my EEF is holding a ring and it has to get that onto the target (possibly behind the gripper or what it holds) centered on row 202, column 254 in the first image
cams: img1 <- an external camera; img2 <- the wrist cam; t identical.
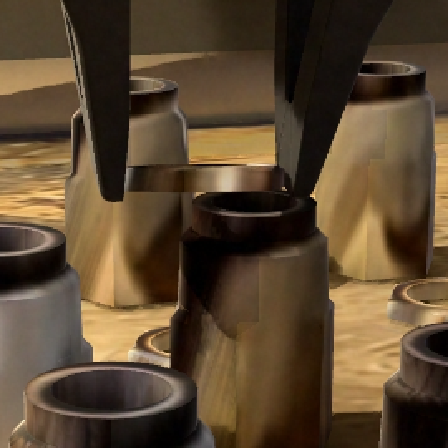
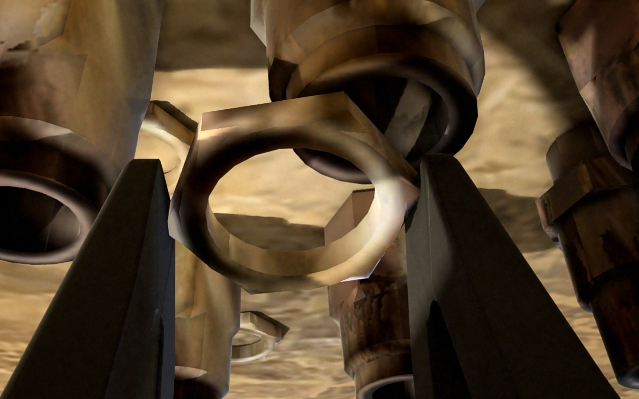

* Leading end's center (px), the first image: [203, 189]
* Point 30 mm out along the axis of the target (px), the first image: [256, 25]
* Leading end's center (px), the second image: [292, 193]
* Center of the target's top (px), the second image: [381, 125]
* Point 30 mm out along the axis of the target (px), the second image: [416, 385]
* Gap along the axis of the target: 4.1 mm
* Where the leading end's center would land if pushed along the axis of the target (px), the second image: [291, 165]
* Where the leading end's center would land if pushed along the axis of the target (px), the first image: [202, 213]
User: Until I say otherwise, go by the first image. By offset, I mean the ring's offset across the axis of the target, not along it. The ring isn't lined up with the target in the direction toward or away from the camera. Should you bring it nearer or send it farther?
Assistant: Farther
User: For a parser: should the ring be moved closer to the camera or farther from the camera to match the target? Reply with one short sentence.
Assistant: It should be moved farther from the camera.
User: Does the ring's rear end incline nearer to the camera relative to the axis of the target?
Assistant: No
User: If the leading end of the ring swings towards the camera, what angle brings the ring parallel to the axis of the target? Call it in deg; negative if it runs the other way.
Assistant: -12
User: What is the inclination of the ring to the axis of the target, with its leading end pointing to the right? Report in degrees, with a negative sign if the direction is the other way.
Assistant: 1
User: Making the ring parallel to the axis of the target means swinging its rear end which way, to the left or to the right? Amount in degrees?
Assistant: 1° right
